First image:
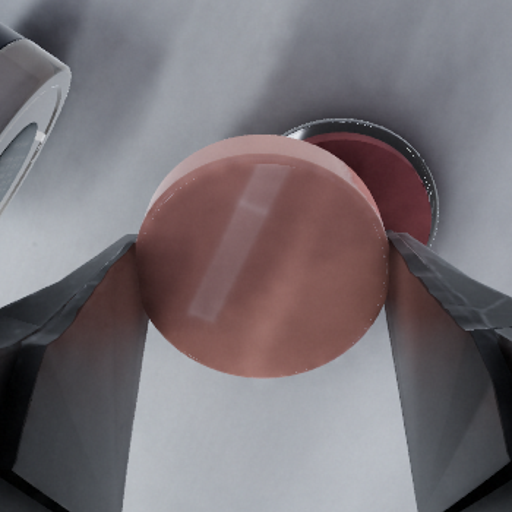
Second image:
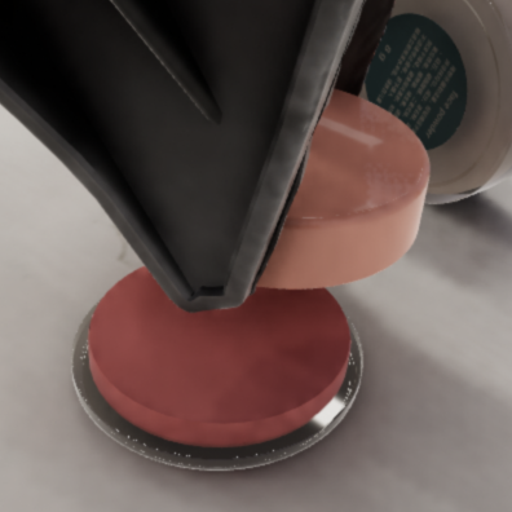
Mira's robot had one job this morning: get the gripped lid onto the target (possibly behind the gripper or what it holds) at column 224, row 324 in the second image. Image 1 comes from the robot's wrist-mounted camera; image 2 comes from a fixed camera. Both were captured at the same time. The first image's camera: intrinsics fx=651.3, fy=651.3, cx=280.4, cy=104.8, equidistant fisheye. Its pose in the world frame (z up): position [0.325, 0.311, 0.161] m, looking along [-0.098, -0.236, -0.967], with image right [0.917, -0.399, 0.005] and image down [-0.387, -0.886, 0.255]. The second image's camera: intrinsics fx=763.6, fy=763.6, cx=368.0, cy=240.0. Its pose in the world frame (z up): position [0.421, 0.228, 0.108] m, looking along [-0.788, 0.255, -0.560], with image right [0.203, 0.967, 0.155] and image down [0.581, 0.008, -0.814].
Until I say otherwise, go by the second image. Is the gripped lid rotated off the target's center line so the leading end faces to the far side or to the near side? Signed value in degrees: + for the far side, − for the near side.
+1
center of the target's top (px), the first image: (339, 228)
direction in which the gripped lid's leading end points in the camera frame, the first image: [-0.01, -0.25, 0.97]
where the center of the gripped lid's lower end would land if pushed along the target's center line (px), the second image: (271, 270)
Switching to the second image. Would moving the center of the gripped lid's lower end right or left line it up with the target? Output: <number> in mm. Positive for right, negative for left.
-8.3
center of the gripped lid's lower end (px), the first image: (262, 250)
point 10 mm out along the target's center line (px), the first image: (343, 246)
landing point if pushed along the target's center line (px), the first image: (264, 218)
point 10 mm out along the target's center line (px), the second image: (227, 282)
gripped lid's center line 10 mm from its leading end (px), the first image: (262, 271)
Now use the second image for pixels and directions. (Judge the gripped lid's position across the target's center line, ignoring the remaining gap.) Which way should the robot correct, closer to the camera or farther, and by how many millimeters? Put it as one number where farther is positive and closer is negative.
-17.8 mm
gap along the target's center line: 17.7 mm
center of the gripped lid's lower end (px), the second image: (278, 199)
